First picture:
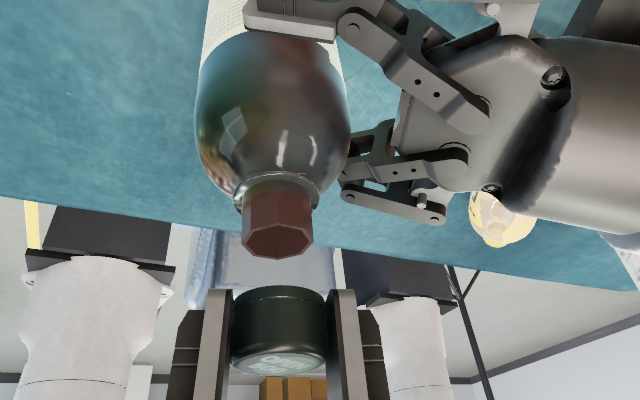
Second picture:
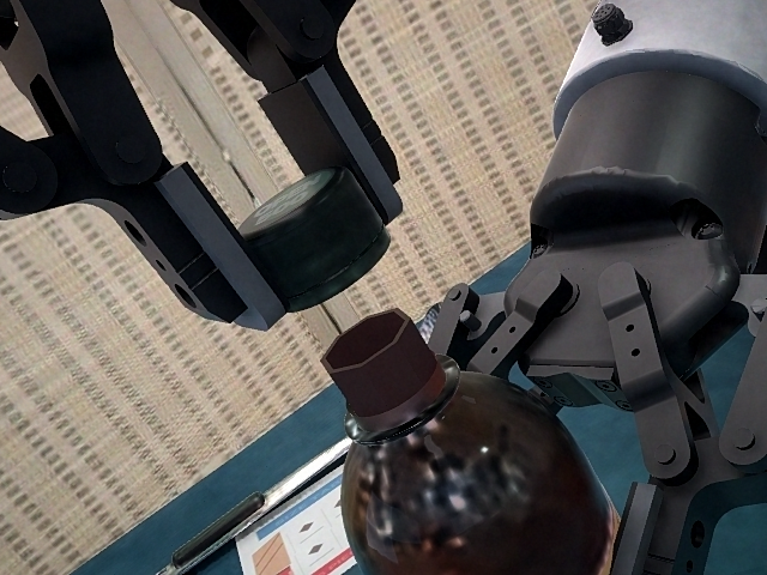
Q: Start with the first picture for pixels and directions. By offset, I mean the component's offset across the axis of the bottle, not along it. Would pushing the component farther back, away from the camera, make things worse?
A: Yes

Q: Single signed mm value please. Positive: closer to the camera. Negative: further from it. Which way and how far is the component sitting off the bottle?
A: -5.3

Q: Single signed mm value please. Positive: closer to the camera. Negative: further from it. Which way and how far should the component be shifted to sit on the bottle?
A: 5.3
